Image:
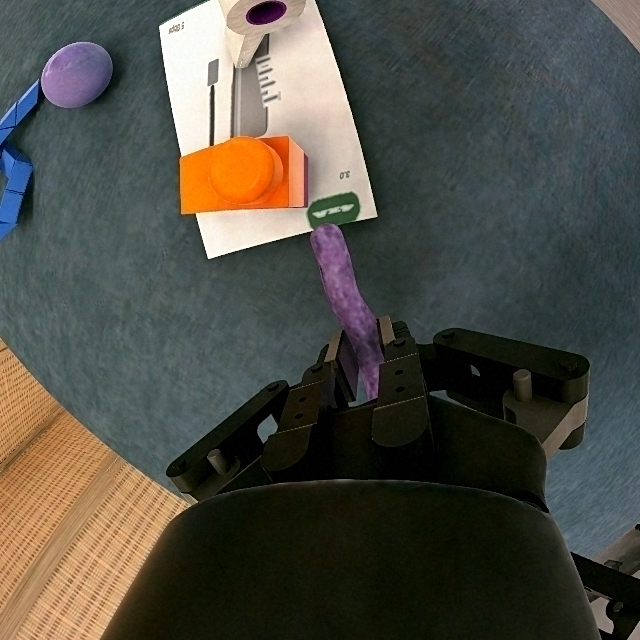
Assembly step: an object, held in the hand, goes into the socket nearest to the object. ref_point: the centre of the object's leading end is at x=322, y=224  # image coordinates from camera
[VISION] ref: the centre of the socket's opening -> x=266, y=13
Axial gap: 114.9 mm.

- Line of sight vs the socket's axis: 51 degrees
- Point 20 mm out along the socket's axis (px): x=277, y=40
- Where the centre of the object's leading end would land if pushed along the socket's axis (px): x=252, y=22
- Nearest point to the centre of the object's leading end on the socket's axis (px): x=339, y=219
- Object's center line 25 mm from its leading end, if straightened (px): x=338, y=275
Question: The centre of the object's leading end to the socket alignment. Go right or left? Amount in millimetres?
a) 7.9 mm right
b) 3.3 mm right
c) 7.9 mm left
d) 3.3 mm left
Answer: a
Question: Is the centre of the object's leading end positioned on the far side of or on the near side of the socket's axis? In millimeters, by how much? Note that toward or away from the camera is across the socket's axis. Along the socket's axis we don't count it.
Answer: 4.5 mm to the far side
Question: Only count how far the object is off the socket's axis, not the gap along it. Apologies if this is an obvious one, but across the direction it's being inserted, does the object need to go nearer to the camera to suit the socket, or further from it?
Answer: nearer
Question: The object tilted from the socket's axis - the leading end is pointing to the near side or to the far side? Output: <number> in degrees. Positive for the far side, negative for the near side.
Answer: -1
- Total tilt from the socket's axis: 1 degree
